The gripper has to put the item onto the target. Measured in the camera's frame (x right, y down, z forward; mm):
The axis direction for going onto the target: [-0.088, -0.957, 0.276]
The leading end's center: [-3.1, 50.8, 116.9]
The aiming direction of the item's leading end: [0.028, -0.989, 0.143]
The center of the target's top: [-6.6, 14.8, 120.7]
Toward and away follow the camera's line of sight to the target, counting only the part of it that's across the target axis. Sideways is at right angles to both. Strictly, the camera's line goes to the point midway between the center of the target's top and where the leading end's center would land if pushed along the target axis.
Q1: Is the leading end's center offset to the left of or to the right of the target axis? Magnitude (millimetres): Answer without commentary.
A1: Right, 1 mm

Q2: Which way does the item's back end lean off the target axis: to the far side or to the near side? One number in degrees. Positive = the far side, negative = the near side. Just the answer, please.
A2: 8

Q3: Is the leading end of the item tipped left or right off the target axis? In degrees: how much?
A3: Right, 6°

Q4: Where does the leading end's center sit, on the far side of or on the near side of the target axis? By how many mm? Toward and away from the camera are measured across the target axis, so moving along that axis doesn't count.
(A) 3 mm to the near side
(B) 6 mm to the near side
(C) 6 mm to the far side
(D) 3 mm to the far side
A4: C
